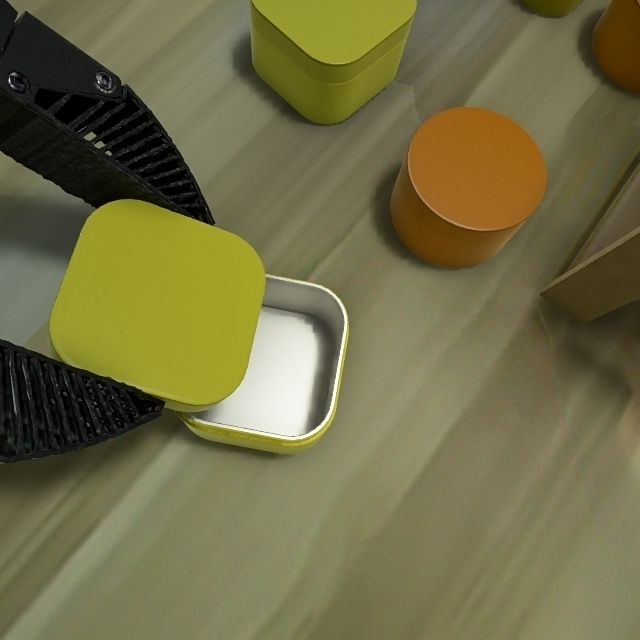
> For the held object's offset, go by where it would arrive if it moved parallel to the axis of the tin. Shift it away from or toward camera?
Toward
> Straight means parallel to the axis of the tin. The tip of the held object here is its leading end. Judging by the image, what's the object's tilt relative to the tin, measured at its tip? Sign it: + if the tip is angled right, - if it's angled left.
-19°
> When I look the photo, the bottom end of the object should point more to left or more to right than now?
right
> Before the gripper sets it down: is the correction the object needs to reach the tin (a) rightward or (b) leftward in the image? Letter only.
a
